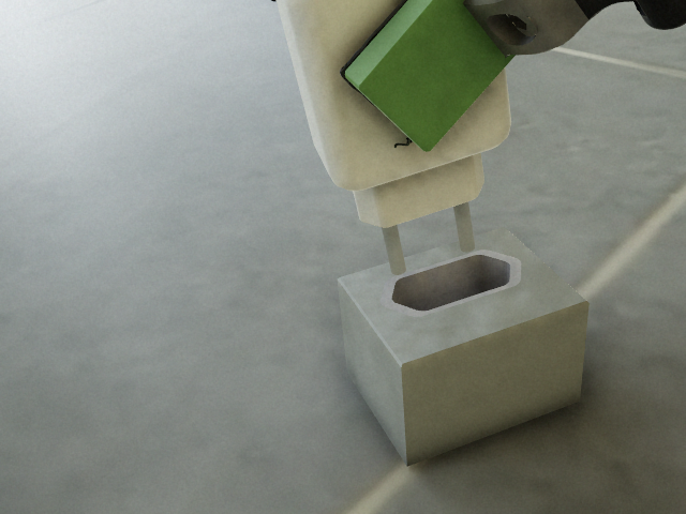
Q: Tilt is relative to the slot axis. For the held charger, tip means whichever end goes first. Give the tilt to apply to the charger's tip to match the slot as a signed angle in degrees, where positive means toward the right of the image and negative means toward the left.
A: -7°

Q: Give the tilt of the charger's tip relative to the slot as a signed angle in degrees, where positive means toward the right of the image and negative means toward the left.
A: +7°

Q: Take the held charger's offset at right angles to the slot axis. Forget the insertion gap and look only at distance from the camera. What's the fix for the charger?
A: Move it away from the camera.

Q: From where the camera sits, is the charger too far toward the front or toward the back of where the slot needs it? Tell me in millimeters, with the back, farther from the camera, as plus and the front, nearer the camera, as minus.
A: -4.6 mm

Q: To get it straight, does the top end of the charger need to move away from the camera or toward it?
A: Away

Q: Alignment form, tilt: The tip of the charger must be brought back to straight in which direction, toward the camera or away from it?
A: The tip must be brought back 3° toward the camera.

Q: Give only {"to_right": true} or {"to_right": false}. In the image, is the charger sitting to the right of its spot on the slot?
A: {"to_right": false}

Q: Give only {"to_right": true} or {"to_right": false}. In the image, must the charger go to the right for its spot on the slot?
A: {"to_right": true}

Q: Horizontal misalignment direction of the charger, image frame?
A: left
